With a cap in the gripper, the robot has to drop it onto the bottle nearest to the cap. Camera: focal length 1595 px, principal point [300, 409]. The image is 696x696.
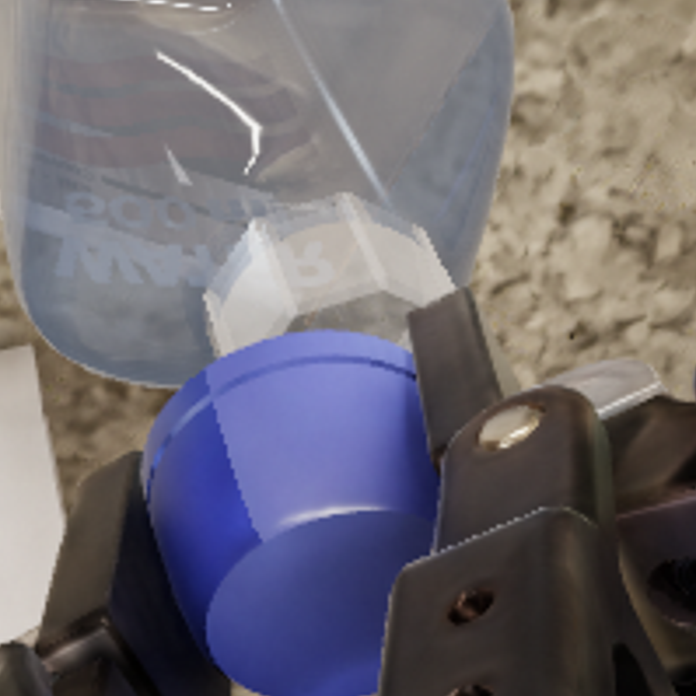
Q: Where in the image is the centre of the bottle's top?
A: [359, 389]
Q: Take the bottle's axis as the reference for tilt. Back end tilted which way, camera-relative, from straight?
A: Away from the camera.
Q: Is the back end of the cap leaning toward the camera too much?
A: No
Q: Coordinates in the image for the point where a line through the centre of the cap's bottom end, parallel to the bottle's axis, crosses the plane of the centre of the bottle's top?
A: [293, 431]
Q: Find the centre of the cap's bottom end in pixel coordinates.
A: [299, 451]
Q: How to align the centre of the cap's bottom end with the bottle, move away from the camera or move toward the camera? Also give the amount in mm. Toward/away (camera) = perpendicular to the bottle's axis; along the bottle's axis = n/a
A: 2 mm toward
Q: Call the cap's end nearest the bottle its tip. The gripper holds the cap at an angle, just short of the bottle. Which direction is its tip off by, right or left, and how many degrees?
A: Right, 2 degrees
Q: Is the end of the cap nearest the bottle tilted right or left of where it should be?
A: right
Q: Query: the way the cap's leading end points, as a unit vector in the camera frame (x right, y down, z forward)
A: [-0.19, -0.64, 0.74]
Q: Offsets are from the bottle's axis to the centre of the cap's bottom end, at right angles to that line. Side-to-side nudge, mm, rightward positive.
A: 8 mm
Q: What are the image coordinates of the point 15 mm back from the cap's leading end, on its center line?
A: [330, 560]
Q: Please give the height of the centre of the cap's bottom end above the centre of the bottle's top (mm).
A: 3
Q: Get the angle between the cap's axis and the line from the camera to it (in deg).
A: 44
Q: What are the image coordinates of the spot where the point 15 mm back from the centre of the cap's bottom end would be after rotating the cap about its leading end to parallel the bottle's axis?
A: [333, 550]
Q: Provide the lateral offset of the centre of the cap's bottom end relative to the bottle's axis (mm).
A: 8
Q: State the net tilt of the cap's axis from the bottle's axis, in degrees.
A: 5
